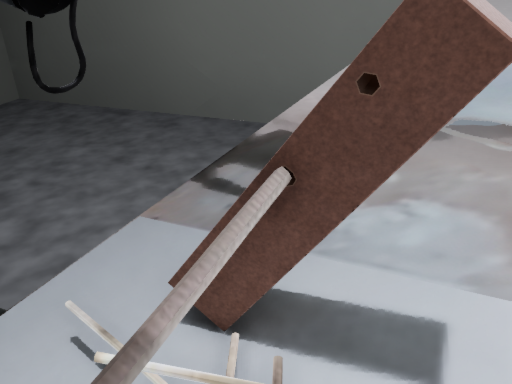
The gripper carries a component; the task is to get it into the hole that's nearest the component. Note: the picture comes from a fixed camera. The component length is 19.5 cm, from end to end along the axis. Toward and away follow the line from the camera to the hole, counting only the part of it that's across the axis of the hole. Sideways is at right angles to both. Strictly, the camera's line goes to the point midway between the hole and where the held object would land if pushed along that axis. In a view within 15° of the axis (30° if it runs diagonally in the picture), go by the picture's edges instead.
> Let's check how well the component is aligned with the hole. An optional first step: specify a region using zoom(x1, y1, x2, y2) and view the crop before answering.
zoom(220, 140, 320, 240)
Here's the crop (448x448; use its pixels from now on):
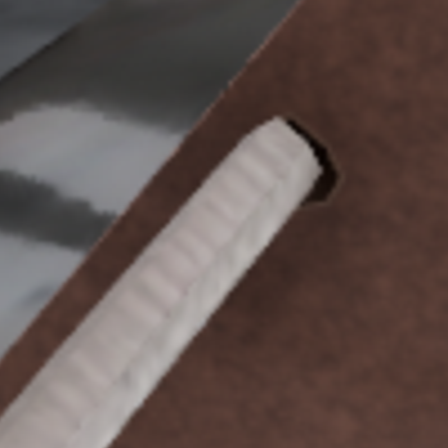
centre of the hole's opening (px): (290, 170)
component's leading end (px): (277, 163)
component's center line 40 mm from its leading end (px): (66, 416)
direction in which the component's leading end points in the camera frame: [0.38, -0.42, 0.82]
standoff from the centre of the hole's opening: 5.2 mm
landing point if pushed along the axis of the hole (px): (299, 137)
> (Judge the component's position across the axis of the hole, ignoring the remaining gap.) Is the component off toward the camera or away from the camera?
toward the camera
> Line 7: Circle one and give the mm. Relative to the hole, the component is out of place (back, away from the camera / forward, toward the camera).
Forward, toward the camera, 2.9 mm
